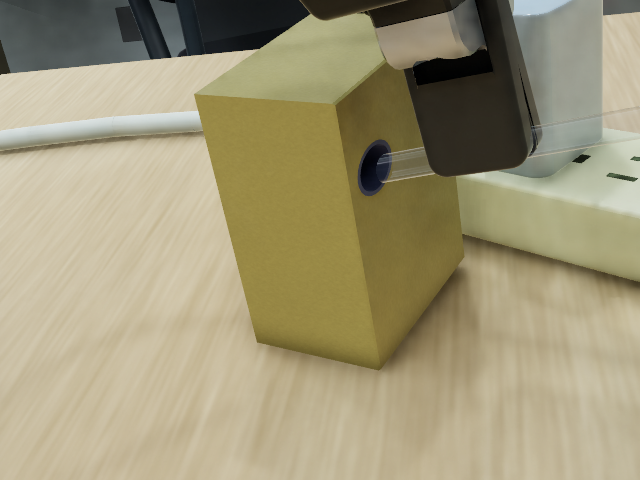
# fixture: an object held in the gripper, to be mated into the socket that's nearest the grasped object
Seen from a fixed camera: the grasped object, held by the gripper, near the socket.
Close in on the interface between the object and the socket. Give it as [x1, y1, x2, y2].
[350, 100, 450, 200]
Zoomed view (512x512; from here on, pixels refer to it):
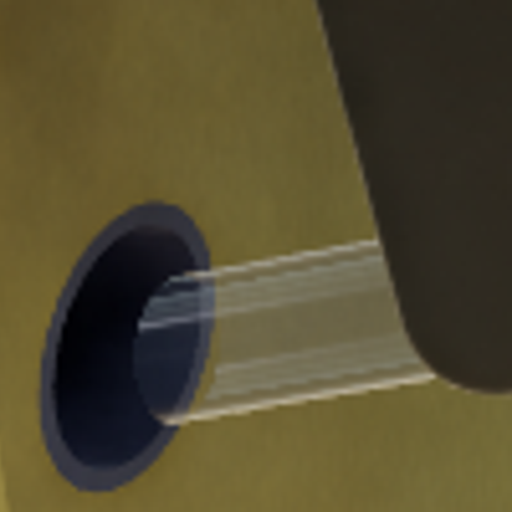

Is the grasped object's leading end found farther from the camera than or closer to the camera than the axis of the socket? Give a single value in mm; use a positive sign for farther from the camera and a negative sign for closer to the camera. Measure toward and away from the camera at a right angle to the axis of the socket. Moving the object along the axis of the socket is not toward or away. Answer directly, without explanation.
0

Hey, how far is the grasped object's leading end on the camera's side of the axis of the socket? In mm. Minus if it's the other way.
0

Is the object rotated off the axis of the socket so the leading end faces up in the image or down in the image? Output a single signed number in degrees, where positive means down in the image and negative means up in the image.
15

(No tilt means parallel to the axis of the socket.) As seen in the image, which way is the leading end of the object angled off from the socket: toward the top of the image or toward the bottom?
bottom

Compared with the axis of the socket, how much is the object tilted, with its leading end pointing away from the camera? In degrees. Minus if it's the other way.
0
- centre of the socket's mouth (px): (129, 346)
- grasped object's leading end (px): (177, 348)
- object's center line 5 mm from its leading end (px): (276, 331)
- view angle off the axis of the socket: 62 deg
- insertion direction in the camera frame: [-0.85, -0.13, 0.51]
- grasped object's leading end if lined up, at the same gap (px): (176, 351)
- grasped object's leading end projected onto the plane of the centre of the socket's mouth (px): (130, 343)
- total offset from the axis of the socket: 0 mm
